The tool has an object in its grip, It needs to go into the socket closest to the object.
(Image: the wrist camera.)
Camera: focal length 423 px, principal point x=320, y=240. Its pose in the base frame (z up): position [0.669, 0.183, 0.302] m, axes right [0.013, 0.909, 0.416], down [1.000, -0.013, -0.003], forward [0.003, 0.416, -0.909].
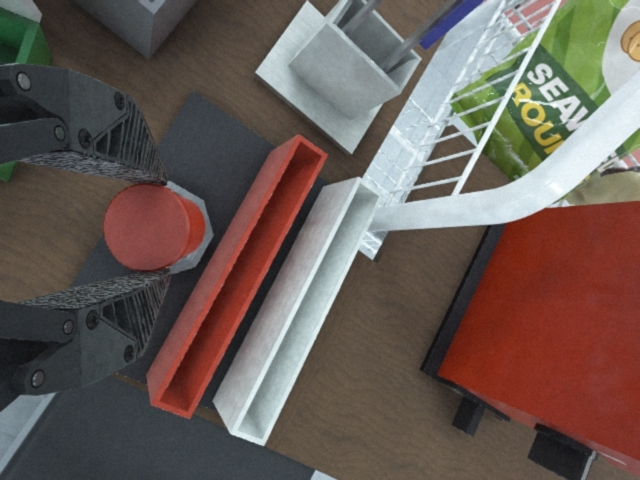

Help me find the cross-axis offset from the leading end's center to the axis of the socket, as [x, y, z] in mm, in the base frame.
[0.3, -3.0, 0.0]
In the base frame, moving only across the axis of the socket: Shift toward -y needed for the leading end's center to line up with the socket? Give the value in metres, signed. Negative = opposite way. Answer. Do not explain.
0.0030
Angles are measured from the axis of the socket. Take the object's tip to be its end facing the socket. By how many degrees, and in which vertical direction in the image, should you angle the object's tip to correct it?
3° down
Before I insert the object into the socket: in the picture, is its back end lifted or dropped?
Dropped
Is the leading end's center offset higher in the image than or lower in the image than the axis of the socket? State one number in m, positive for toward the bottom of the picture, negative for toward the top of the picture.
-0.0003
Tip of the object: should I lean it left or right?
Left.
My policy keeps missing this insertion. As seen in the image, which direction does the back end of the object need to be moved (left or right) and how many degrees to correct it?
Right, 28 degrees
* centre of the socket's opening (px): x=164, y=229
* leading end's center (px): x=175, y=226
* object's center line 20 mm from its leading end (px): x=159, y=227
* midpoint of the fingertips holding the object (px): x=161, y=227
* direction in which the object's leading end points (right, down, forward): [0.07, -0.04, 1.00]
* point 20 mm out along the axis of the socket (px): x=167, y=228
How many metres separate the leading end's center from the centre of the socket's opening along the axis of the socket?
Unclear when looking along the axis: probably 0.0270 to 0.0550 m. A look from the side would settle it.
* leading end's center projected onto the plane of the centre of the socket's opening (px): x=169, y=228
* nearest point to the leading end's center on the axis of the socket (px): x=169, y=227
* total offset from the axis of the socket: 0.0031 m
